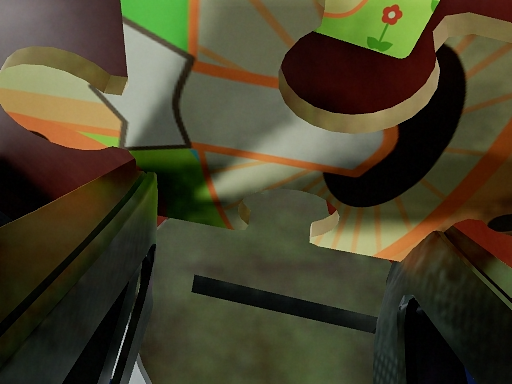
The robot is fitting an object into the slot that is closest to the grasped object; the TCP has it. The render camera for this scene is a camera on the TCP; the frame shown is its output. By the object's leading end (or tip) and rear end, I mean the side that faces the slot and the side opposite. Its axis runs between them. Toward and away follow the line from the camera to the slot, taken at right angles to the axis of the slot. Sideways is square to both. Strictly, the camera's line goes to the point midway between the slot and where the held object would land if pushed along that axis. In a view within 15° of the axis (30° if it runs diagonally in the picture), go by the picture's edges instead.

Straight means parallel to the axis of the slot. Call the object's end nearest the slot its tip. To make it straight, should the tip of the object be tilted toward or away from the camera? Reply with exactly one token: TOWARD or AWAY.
TOWARD
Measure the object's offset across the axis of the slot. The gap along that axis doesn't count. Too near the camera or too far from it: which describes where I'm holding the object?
Too near the camera.
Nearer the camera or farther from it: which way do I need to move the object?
Farther from it.
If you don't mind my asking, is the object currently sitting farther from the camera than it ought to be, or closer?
closer
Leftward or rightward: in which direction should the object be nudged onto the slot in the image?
Rightward
